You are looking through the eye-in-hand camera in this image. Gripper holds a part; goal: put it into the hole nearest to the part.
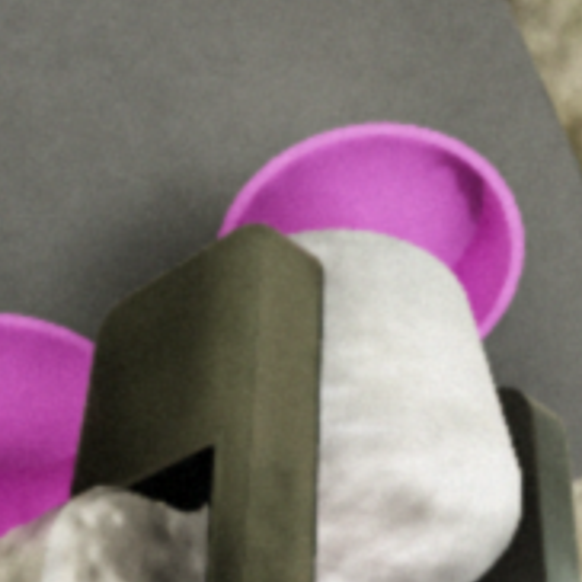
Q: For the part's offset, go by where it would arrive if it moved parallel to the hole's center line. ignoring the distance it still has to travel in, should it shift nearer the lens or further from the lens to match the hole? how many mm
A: further from the lens, 5.5 mm

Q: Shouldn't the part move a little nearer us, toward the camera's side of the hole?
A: No

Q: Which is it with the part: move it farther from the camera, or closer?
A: Move it farther from the camera, 5.5 mm.

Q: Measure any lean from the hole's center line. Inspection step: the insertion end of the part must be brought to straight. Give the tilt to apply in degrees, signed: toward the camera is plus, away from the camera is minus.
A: -11°

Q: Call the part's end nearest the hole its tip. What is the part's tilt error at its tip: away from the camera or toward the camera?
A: The tip is off by 11° toward the camera.

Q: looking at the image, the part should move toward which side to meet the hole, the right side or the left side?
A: the right side

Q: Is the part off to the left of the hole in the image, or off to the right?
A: It's off to the left.

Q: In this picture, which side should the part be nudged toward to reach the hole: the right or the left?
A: It should be nudged toward the right.
